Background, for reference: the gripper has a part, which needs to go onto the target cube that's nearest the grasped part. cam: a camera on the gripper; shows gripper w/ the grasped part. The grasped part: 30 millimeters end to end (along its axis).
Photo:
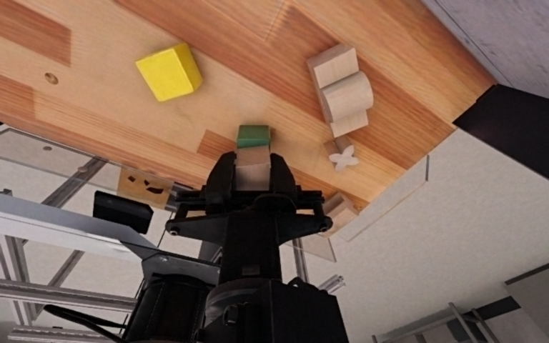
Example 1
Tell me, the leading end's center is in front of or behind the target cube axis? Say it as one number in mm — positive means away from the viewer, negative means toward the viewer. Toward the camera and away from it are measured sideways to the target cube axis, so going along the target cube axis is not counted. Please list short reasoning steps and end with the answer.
Leading end at (253,160), target cube at (253,153)
Gap along the axis ≈ 2.8 mm
Pushed straight on, it lands at (253,159)
Its miss has a component of 5.8 px away from the viewer
Scale that way ≈ 0.94 px/mm
Offset = 5.8 / 0.94 = 6.2 mm
Final answer: 6.2

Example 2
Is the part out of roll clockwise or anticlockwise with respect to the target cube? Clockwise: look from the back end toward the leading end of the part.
Anticlockwise

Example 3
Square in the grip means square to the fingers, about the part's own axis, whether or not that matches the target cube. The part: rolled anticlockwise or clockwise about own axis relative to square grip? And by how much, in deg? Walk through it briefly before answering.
Across its leading end, its midline runs from (237,162) to (270,159)
Square in the fingers, that would run from (236,160) to (270,161)
So it's rolled about 9° anticlockwise
Final answer: Anticlockwise, 9°

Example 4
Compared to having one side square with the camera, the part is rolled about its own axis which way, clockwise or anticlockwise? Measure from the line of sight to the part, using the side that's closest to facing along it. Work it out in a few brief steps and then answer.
Across its leading end, its midline runs from (237,162) to (270,159)
Square to the camera, that would run from (236,160) to (270,161)
So it's rolled about 9° anticlockwise
Final answer: Anticlockwise

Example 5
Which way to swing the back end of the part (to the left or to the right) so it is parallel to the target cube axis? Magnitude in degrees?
Left, 1°
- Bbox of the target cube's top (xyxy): [236, 138, 270, 166]
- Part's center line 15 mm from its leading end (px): (253,170)
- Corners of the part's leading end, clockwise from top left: (233,148), (268,144), (271,172), (240,175)
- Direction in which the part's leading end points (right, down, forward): [-0.08, -0.57, 0.82]
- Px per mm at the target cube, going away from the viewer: 1.0
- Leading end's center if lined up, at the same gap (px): (253,155)
